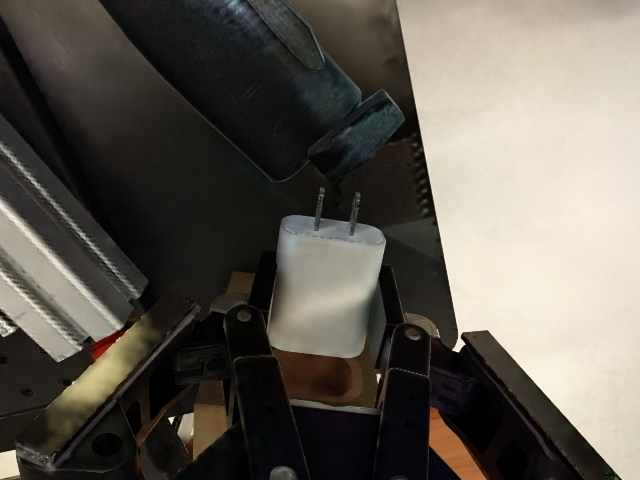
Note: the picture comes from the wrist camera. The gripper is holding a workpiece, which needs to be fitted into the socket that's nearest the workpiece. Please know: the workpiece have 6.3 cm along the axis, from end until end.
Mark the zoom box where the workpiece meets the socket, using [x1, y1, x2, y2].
[110, 130, 460, 480]
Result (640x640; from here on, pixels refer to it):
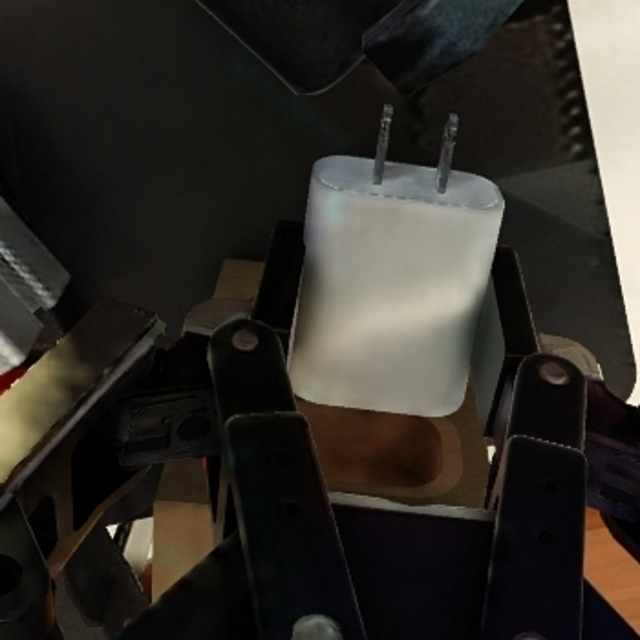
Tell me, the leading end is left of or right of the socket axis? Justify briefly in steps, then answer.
Leading end at (374, 381), socket at (354, 442)
Gap along the axis ≈ 14.4 mm
Pushed straight in, it lands at (366, 431)
Its miss has a component of 10.4 px right
Scale that way ≈ 4.45 px/mm
Offset = 10.4 / 4.45 = 2.3 mm
Final answer: Right
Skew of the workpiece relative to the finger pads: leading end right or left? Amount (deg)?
0°
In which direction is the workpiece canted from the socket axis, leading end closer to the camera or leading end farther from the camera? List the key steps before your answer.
If it were straight, the workpiece would be seen about 51° from end-on
It's seen about 58° from end-on
Its rear end leans 58 - 51 = 7° farther from the camera, so its leading end points closer to the camera
Final answer: Closer
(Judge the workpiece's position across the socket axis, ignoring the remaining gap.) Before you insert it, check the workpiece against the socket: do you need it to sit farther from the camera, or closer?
Closer
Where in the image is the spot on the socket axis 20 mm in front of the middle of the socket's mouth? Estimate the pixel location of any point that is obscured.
(364, 371)
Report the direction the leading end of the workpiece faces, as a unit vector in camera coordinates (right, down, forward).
[-0.15, 0.92, 0.36]
